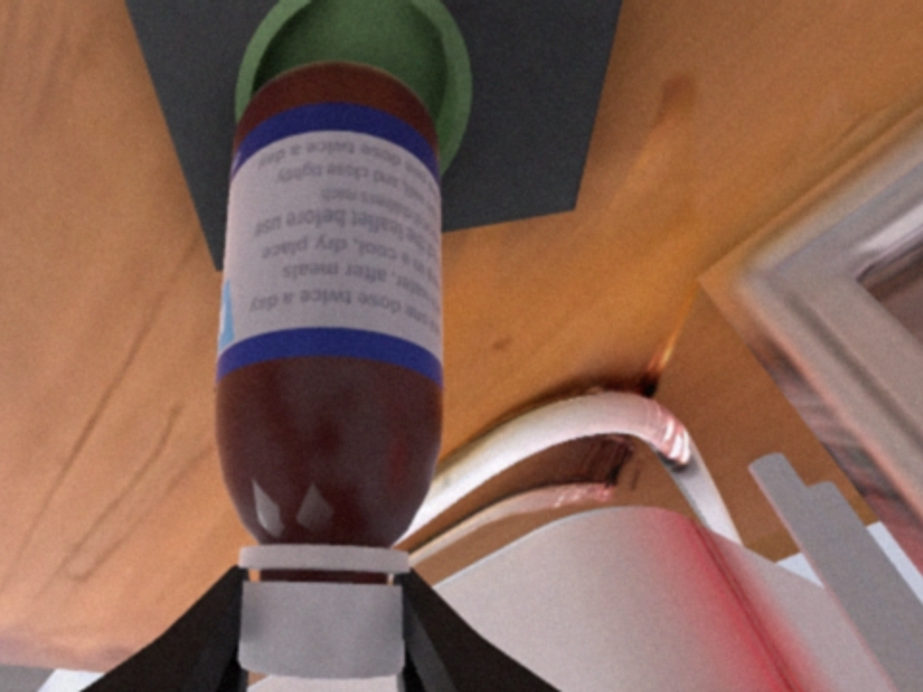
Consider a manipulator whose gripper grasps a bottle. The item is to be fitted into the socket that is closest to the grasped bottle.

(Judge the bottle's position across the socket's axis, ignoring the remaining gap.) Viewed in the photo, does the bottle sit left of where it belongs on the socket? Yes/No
Yes
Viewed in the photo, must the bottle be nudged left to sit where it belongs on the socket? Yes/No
No
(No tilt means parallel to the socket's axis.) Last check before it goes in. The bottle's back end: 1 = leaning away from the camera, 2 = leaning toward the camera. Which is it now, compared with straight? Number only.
1
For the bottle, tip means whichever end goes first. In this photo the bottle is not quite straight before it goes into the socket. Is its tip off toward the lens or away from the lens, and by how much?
Toward the lens, 22°
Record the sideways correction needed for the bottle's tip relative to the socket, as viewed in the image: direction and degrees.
Left, 12°
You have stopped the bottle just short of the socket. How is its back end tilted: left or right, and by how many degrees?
Left, 12°
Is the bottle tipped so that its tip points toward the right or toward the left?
Its tip points toward the right.
